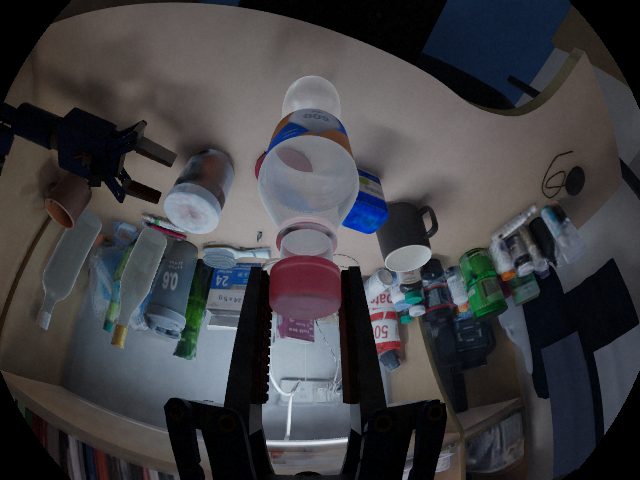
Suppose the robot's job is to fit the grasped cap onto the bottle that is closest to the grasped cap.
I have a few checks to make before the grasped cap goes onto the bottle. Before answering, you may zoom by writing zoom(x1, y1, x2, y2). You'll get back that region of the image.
zoom(260, 210, 390, 340)
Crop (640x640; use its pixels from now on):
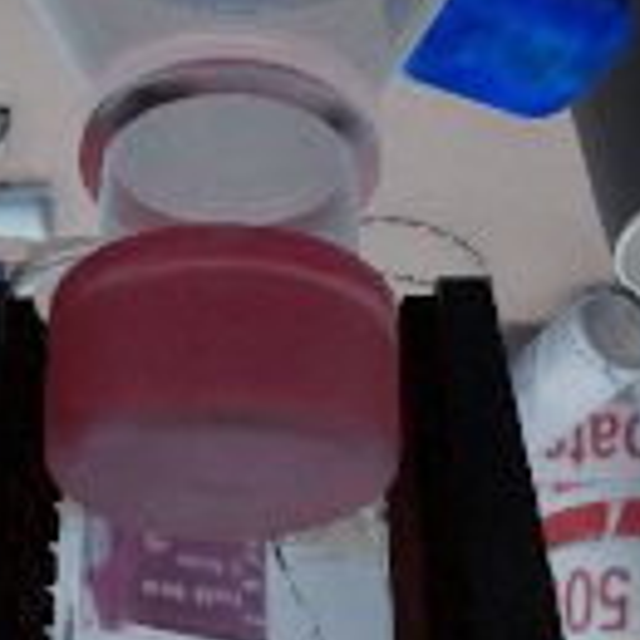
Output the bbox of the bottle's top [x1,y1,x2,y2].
[92, 218, 361, 357]
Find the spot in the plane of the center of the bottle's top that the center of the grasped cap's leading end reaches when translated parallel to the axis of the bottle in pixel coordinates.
(224, 269)
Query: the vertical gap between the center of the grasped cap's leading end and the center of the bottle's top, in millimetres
5.2 mm
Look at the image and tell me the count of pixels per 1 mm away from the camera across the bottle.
5.3
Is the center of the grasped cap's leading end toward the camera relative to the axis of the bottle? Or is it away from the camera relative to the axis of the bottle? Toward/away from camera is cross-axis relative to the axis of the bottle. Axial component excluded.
toward
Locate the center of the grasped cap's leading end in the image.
(223, 317)
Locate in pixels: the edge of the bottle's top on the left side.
(92, 291)
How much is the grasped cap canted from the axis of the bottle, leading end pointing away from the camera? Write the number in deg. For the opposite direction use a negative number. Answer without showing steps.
-0.1
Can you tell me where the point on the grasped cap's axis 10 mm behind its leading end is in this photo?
(222, 416)
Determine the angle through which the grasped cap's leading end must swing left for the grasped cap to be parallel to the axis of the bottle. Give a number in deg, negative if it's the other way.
-0.5
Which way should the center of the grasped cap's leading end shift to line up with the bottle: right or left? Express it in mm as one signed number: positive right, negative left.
0.3
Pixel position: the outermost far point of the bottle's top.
(225, 358)
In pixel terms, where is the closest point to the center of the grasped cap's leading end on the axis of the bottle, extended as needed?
(226, 341)
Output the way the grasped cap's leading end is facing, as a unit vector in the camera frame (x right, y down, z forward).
[-0.02, -0.79, 0.62]
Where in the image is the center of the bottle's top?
(227, 295)
